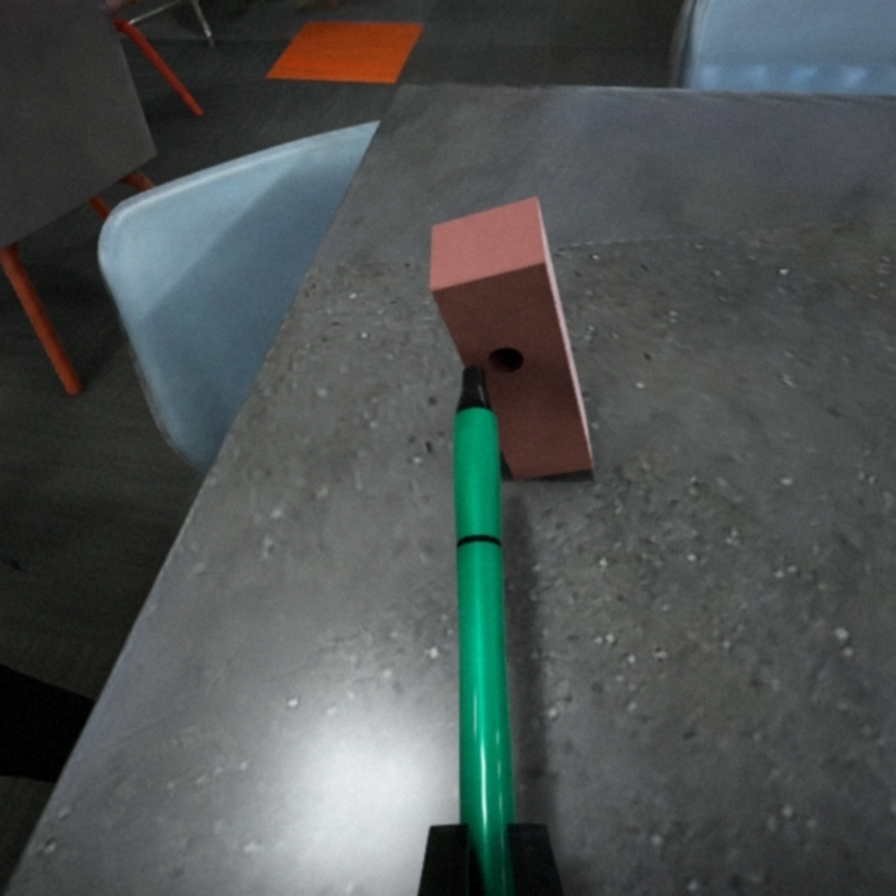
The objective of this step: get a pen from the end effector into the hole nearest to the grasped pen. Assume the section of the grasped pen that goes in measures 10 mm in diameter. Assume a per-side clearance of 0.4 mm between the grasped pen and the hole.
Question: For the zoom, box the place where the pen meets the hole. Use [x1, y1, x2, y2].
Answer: [370, 310, 570, 510]
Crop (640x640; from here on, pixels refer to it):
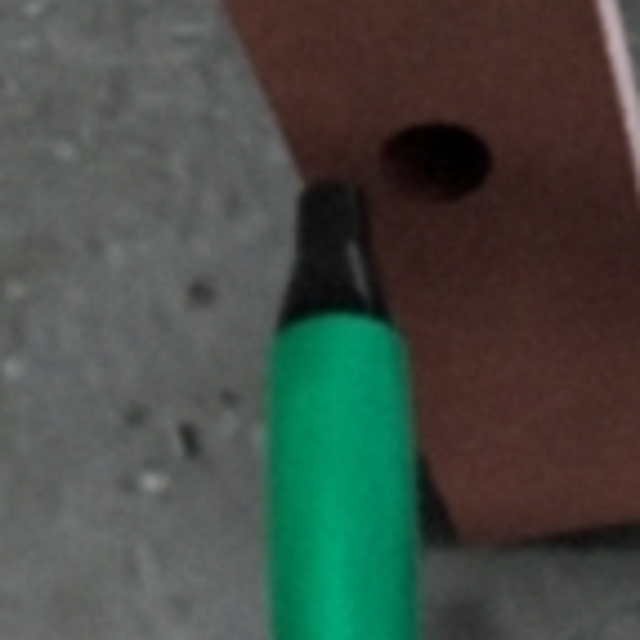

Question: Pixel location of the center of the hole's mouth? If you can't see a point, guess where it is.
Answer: (432, 165)

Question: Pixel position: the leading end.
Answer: (331, 197)

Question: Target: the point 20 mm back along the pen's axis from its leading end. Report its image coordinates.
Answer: (337, 381)

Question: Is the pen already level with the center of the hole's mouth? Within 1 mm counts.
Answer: no

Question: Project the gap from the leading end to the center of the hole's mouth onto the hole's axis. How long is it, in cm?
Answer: 0.54 cm

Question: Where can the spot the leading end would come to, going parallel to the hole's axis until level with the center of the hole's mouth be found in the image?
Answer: (331, 153)

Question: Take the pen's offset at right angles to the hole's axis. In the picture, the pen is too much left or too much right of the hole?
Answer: Too much left

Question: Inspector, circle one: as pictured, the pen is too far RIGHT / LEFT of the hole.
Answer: Left

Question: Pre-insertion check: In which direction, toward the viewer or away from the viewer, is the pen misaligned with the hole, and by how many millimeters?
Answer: Toward the viewer, 2.1 mm

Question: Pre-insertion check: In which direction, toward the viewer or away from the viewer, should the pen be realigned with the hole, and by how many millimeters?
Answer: Away from the viewer, 2.1 mm
